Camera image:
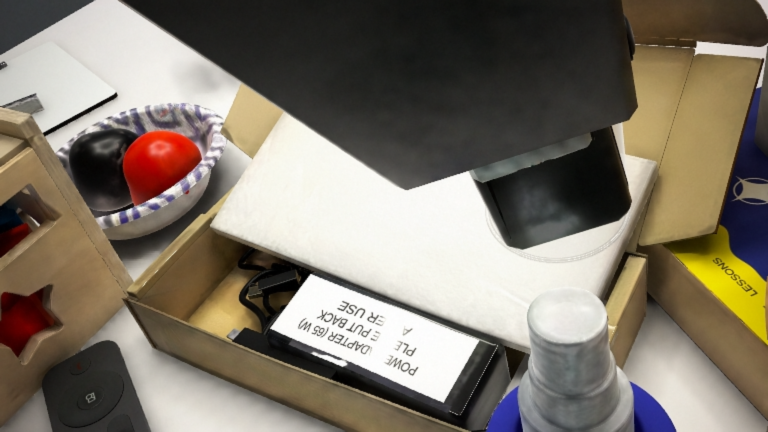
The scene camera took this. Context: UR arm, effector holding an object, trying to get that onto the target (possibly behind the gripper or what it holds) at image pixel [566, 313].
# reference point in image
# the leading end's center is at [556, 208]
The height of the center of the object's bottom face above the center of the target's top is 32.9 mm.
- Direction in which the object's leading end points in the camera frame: [0.19, 0.67, 0.72]
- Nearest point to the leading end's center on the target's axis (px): [556, 203]
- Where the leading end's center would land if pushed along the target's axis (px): [566, 319]
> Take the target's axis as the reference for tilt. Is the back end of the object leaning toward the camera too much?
Yes
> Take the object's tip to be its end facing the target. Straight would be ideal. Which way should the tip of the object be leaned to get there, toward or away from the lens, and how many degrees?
Toward the lens, 6°
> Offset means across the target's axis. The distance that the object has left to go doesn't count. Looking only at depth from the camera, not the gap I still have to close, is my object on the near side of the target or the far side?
It's on the near side.
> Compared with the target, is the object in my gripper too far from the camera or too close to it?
It's too close to the camera.
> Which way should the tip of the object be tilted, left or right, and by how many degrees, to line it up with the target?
Right, 2 degrees
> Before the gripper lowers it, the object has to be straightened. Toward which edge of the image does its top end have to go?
Left
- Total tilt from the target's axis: 6°
